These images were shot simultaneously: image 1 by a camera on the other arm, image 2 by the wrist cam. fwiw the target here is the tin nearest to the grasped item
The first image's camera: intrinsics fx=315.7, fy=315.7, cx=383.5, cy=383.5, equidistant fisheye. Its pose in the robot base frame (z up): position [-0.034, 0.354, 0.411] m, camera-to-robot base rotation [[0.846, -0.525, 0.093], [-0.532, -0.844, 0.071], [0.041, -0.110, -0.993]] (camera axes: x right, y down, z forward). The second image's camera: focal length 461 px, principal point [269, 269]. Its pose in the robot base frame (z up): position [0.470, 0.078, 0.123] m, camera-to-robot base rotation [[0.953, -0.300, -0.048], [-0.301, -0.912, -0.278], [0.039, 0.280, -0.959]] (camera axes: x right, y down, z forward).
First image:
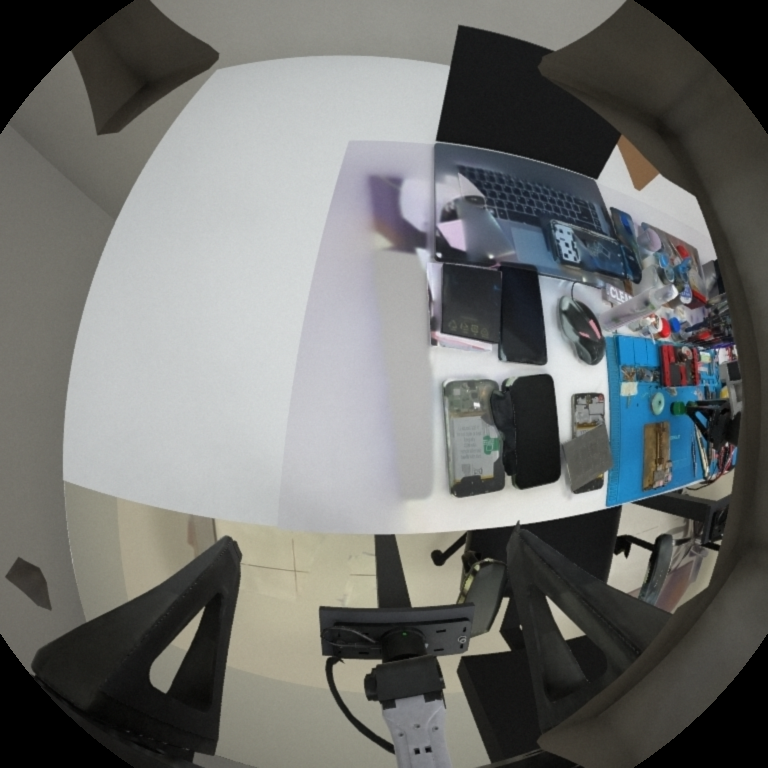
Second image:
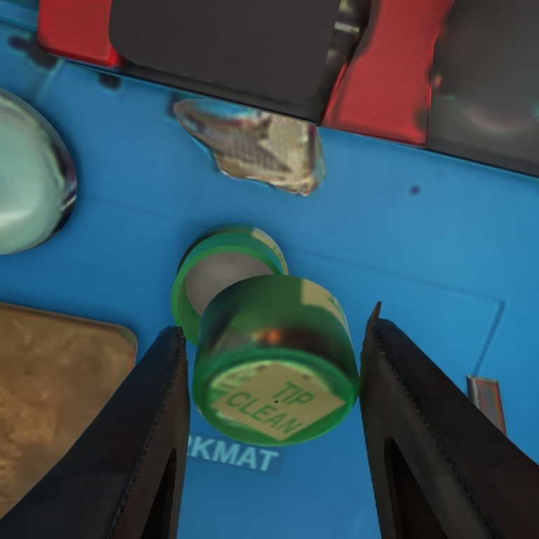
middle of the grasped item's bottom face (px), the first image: [688, 407]
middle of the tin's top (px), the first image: [682, 408]
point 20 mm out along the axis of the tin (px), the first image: [689, 407]
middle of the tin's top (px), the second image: [230, 303]
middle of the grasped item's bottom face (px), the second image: [273, 333]
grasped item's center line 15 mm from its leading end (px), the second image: [275, 392]
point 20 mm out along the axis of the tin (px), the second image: [226, 342]
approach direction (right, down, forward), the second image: [-0.04, -0.28, 0.96]
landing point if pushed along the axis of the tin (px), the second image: [271, 315]
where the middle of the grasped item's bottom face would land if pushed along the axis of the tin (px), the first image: [684, 408]
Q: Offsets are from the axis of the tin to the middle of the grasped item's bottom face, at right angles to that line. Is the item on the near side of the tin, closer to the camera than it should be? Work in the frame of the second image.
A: No
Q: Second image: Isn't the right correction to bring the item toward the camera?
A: Yes
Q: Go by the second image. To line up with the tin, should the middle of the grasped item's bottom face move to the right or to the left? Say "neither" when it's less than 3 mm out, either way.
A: left
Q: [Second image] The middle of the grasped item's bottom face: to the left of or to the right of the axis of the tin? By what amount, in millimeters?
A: right, 9 mm
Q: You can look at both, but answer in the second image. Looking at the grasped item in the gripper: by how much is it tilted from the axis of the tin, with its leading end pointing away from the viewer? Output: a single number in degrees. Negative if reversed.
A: -20
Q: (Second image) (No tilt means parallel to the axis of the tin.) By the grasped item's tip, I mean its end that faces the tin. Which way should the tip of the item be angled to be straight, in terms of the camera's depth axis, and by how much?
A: Away from the camera, 20°
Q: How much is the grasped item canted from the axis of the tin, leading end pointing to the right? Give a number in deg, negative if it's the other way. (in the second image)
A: 1
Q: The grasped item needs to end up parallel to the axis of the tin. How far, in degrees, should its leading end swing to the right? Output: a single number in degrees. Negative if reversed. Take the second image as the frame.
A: -1
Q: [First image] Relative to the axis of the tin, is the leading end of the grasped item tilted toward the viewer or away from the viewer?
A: toward
